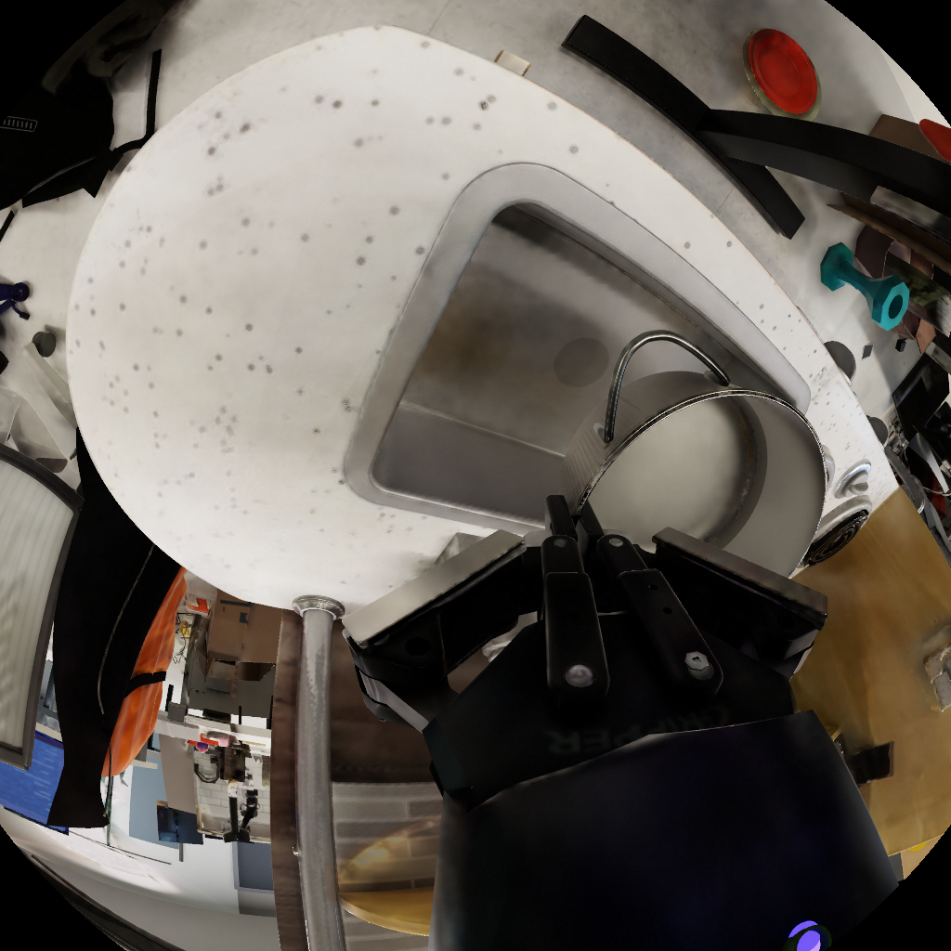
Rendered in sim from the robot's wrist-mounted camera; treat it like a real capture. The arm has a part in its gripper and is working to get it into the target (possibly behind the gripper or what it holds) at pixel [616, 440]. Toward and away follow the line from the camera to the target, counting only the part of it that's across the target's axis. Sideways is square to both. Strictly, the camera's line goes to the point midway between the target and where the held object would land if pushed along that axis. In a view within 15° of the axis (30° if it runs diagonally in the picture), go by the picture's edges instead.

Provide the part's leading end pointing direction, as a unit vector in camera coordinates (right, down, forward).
[0.03, -0.44, 0.90]

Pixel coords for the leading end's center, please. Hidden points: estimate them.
x=662, y=475

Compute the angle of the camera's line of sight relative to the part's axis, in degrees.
35.1°

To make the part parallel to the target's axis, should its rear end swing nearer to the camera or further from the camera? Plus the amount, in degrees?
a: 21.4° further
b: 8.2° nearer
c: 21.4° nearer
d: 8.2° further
a

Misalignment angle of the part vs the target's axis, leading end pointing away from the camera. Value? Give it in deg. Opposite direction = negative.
21.4

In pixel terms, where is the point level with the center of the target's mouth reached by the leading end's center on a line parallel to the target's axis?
x=649, y=450

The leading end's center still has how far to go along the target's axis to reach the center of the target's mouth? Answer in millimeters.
19.8 mm

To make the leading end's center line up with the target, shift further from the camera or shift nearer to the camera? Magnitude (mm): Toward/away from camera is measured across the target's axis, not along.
Nearer, 20.9 mm

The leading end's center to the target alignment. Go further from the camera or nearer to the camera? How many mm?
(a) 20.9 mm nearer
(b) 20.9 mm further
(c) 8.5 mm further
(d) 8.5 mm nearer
a

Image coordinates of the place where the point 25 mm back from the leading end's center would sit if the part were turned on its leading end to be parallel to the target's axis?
x=681, y=511

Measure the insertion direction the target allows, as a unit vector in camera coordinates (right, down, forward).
[-0.11, -0.72, 0.68]

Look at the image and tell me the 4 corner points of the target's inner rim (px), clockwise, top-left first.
x=508, y=188, x=800, y=409, x=649, y=550, x=362, y=486
